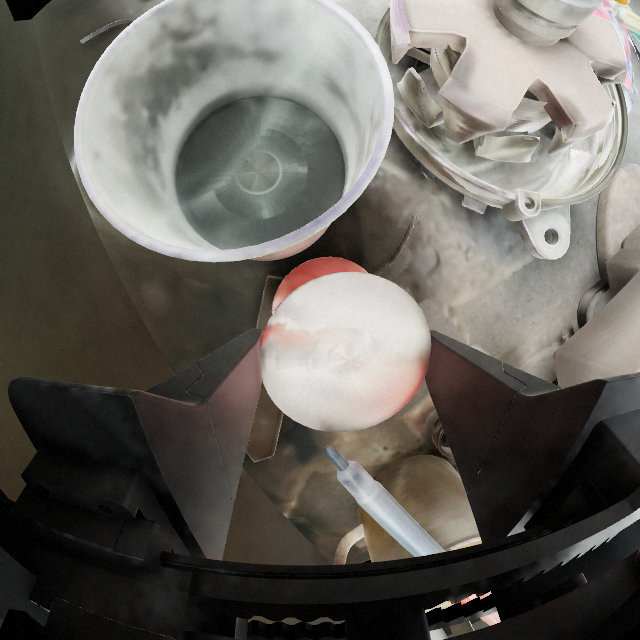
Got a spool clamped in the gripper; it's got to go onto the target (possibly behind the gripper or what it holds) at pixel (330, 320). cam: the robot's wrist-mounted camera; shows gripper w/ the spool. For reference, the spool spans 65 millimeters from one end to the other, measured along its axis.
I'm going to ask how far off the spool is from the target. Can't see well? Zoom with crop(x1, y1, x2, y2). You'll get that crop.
crop(200, 200, 450, 450)
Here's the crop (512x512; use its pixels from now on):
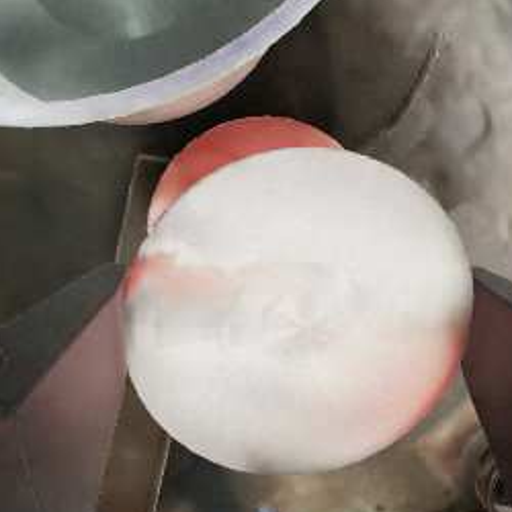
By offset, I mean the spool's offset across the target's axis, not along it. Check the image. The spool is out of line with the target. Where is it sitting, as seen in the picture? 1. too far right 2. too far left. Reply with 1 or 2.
2
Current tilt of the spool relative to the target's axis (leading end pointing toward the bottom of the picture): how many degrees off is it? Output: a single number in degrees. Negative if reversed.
-5
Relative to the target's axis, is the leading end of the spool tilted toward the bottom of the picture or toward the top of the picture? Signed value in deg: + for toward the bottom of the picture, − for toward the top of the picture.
-5
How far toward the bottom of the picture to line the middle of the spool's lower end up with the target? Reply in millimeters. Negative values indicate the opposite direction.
6.3
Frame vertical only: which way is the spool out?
Toward the top
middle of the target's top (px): (267, 247)
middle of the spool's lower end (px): (261, 228)
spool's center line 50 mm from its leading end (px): (285, 296)
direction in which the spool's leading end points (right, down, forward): [-0.06, -0.26, 0.96]
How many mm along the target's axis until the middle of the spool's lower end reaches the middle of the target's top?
Unclear when looking along the axis: about 0 to 11 mm. A side view would settle it.
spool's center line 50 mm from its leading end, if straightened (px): (290, 270)
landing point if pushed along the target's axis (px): (258, 223)
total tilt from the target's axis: 5°
